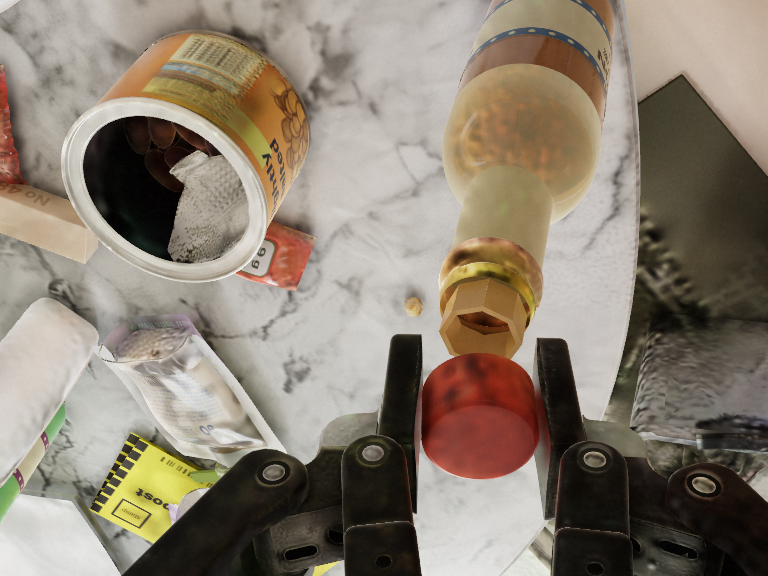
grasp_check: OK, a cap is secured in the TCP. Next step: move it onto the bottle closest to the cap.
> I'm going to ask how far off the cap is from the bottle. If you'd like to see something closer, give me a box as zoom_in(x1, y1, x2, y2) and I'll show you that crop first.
zoom_in(370, 210, 650, 490)
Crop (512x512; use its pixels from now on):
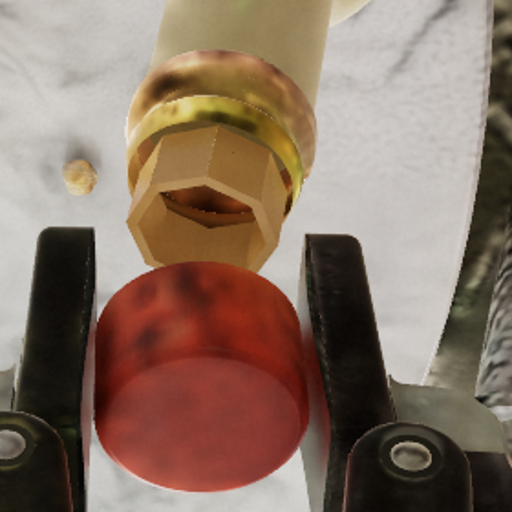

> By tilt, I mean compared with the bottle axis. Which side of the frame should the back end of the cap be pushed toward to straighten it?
Left

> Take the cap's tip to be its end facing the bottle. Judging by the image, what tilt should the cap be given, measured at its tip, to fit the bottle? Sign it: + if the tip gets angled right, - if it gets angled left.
11°

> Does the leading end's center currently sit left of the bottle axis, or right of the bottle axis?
Right

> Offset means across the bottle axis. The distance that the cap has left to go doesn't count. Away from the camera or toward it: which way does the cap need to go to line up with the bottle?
away

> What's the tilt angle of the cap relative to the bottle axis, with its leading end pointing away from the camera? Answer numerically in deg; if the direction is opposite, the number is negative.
+3
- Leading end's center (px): (197, 337)
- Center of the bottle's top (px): (201, 233)
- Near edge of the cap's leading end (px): (214, 260)
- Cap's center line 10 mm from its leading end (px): (201, 400)
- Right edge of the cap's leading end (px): (301, 347)
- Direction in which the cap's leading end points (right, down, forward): [0.03, -0.62, 0.78]
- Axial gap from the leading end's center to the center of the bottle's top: 21 mm
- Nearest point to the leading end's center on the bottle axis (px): (174, 349)
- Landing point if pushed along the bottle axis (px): (223, 221)
